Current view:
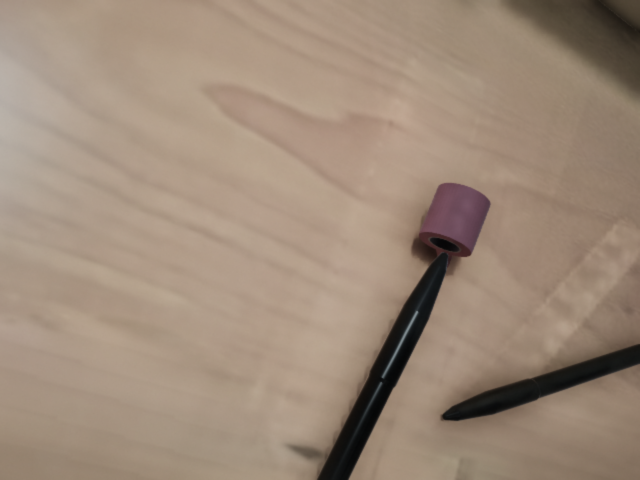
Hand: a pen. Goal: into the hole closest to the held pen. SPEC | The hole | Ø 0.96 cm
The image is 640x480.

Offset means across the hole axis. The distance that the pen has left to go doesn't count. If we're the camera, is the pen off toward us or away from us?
toward us

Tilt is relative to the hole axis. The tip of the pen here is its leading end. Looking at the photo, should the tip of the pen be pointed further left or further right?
It should be pointed further left.

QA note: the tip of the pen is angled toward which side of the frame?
Right

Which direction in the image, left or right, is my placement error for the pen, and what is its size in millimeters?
Right, 1.2 mm

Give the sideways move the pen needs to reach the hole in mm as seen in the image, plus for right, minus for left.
-1.2 mm
